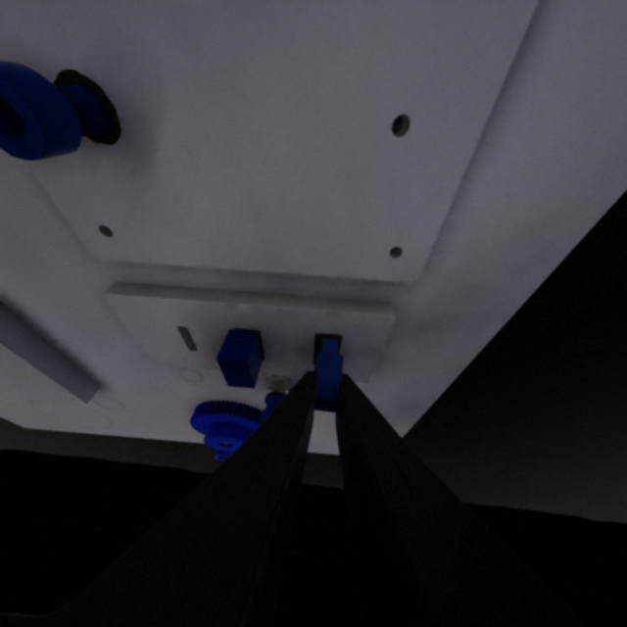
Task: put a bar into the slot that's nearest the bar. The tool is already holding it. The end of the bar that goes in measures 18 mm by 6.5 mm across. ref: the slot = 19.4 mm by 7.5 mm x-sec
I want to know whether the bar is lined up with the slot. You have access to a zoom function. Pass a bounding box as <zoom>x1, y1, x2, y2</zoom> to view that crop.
<zoom>270, 310, 390, 430</zoom>
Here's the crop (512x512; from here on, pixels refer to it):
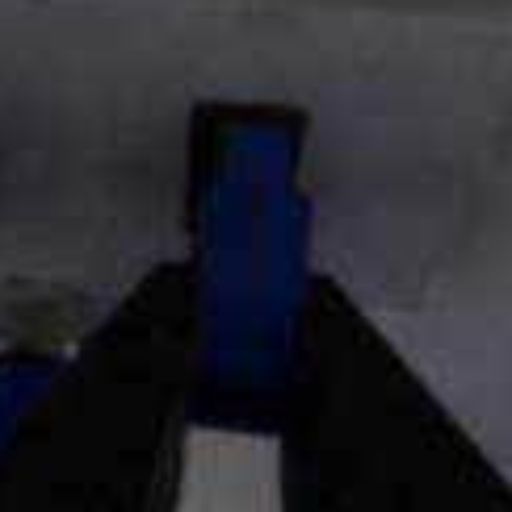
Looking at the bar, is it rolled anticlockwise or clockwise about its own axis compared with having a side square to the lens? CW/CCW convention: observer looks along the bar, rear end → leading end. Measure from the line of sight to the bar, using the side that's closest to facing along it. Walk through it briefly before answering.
Across its leading end, its midline runs from (212, 162) to (271, 171)
Square to the camera, that would run from (212, 165) to (272, 168)
So it's rolled about 9° clockwise
Answer: Clockwise
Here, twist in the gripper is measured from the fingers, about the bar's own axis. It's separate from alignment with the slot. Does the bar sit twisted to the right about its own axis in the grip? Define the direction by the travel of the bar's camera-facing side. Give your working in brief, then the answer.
Across its leading end, its midline runs from (212, 162) to (271, 171)
Square in the fingers, that would run from (212, 164) to (272, 169)
So it's rolled about 6° to the right
Answer: Yes
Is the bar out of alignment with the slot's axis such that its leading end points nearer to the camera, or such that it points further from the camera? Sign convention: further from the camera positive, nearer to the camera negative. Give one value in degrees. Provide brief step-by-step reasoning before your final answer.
Leading end at (242, 166)
20 mm back along its center line: (236, 342)
If it were straight, that would be at (238, 341)
The difference has a component of 1.4 px further from the camera
At about 5.47 px/mm, that's 1.4 / 5.47 = 0.3 mm
Its rear end leans asin(0.3 / 20) = 1° that way, so its leading end points nearer to the camera
Answer: -1
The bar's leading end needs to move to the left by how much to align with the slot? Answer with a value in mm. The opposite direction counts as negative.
0.1
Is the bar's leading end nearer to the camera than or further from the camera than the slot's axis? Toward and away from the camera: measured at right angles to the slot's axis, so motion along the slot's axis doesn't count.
Nearer
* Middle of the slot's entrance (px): (240, 178)
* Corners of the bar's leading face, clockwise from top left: (227, 108), (290, 117), (255, 218), (199, 210)
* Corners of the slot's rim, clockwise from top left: (212, 116), (286, 122), (265, 232), (200, 226)
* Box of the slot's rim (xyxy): [200, 116, 286, 232]
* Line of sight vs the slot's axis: 53°
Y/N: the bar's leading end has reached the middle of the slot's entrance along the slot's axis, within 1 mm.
Yes
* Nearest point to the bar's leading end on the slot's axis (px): (240, 181)
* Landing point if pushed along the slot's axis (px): (242, 163)
